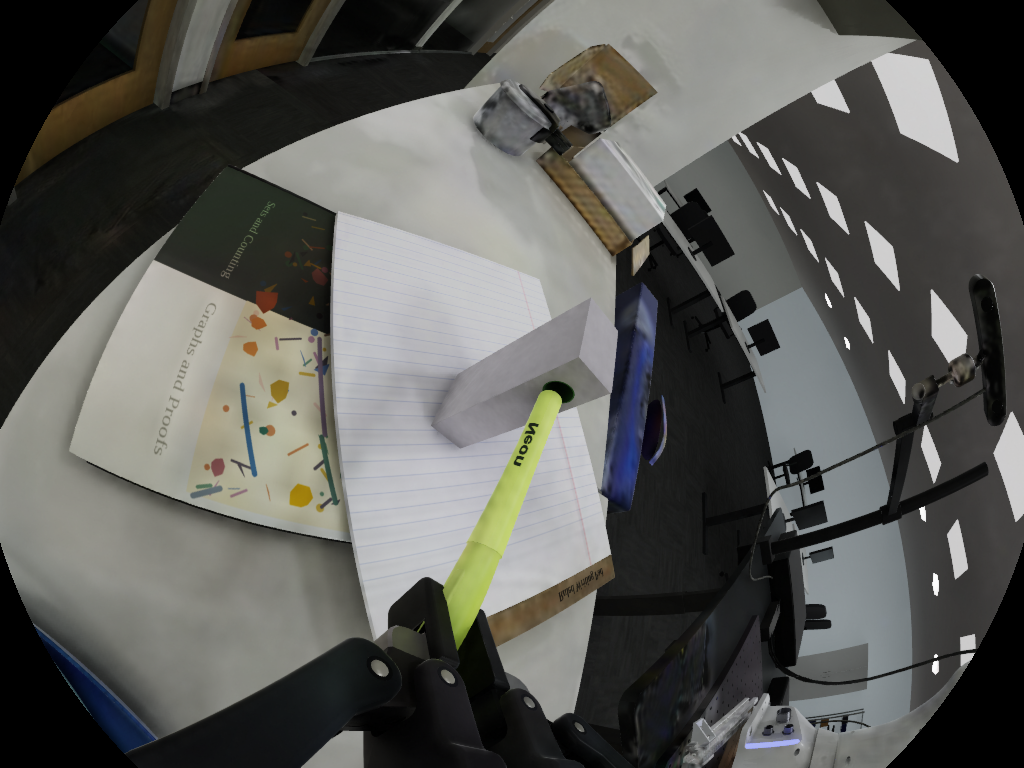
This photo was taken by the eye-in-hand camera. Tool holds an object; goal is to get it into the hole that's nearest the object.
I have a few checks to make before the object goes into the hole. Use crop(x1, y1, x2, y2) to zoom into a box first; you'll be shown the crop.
crop(490, 330, 610, 450)
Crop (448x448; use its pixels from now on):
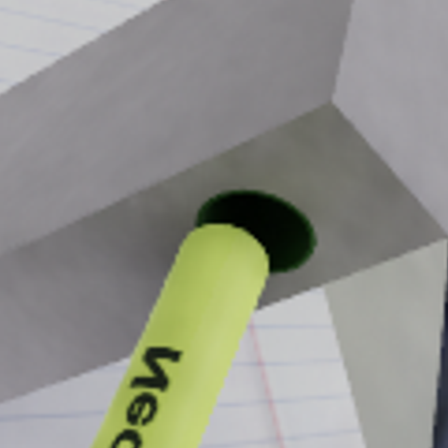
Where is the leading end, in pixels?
(230, 248)
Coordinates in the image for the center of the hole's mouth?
(255, 233)
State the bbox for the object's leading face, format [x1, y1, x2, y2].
[189, 216, 271, 279]
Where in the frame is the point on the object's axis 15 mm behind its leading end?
(190, 338)
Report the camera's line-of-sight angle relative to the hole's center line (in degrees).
48
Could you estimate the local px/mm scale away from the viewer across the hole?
5.5
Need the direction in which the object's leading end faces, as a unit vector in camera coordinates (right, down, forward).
[0.37, -0.66, 0.65]
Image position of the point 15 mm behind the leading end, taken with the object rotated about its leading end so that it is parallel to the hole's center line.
(204, 343)
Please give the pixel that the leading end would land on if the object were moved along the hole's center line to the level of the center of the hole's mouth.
(233, 235)
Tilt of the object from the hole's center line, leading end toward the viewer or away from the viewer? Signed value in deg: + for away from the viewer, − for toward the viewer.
1
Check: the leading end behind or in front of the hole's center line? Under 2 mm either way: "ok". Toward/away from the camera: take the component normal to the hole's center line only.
ok
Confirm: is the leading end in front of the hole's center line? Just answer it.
No
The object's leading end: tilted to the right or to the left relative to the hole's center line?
Right
